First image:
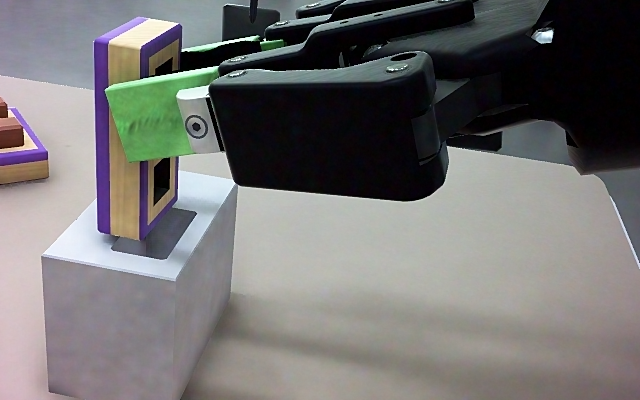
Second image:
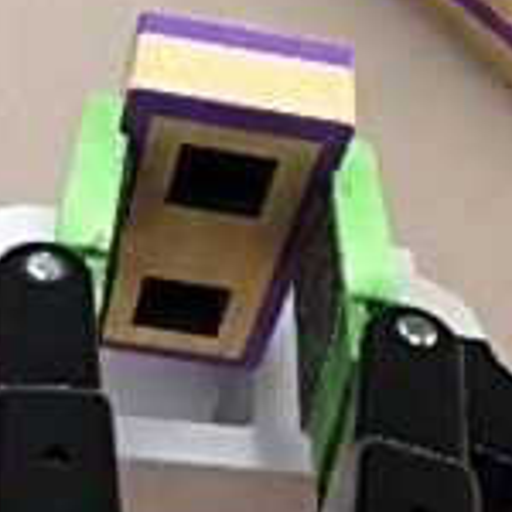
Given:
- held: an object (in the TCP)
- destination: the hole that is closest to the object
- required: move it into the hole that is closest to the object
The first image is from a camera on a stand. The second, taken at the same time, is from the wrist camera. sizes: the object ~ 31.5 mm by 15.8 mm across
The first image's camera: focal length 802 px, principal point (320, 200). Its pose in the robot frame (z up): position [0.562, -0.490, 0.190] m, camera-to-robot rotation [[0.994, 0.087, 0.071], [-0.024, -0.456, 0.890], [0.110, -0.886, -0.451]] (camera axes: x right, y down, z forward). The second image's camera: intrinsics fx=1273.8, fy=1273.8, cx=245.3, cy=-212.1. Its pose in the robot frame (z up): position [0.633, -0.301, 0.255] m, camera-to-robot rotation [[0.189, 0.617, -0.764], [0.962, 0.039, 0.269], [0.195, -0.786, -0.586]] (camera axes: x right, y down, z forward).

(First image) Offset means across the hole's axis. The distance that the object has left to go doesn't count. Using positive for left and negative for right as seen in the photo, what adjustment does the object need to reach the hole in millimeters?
-6 mm

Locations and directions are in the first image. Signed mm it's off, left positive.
6 mm

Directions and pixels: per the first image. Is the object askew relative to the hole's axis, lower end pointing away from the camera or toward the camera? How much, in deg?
Toward, 1 degree

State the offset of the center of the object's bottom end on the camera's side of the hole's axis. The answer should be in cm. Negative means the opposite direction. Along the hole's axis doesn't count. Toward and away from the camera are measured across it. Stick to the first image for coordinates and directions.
-0.4

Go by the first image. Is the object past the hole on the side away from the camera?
Yes

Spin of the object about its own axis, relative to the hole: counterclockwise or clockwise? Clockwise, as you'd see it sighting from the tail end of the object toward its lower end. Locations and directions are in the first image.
Clockwise
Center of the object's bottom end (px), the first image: (139, 216)
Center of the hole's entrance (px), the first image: (156, 230)
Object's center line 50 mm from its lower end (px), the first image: (139, 73)
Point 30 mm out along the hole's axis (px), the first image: (157, 147)
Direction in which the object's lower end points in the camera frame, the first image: [-0.10, 0.89, 0.44]
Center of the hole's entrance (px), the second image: (151, 362)
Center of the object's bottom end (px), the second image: (168, 316)
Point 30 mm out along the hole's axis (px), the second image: (182, 258)
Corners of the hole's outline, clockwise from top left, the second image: (54, 299), (253, 320), (254, 428), (40, 407)
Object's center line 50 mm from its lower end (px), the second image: (227, 127)
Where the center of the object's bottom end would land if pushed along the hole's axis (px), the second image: (166, 325)
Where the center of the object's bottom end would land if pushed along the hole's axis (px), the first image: (139, 223)
